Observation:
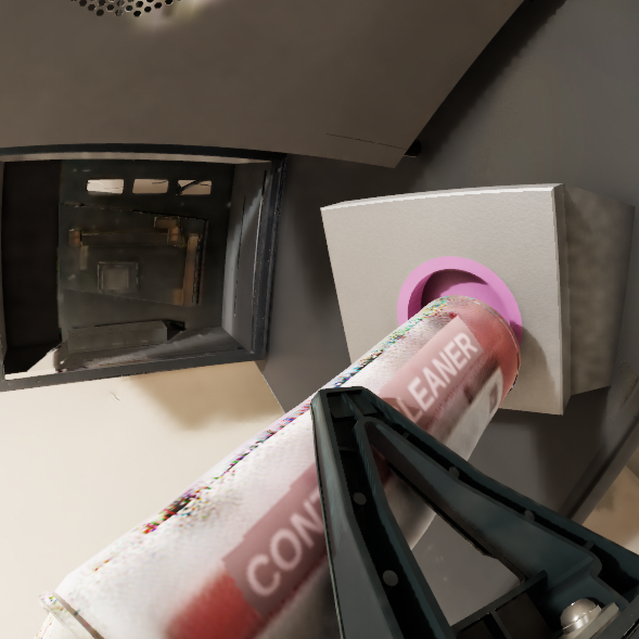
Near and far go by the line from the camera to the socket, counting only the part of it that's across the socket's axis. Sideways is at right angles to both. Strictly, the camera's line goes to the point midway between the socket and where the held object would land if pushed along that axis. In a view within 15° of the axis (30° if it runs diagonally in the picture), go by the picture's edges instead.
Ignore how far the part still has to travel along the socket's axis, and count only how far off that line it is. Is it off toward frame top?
No

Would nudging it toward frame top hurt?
No

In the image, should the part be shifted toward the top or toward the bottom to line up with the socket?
Toward the top

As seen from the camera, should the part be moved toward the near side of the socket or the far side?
far

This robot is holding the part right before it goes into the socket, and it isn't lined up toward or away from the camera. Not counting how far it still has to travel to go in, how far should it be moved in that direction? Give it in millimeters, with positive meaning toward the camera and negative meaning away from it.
-5 mm

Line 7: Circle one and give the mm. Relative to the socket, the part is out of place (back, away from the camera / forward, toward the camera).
Forward, toward the camera, 5 mm
